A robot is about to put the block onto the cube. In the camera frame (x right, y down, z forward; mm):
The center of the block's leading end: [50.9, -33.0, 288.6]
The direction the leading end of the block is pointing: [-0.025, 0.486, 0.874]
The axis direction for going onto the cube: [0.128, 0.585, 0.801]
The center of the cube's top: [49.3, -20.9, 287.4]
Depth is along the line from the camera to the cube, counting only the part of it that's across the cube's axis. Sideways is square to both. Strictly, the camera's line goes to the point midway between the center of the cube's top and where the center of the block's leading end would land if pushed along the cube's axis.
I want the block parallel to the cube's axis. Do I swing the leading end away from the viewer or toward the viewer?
toward
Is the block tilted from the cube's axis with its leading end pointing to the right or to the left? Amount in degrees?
left, 9°
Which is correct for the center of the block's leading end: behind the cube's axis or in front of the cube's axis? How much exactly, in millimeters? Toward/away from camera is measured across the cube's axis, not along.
behind, 10.6 mm
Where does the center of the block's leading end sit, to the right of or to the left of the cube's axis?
right
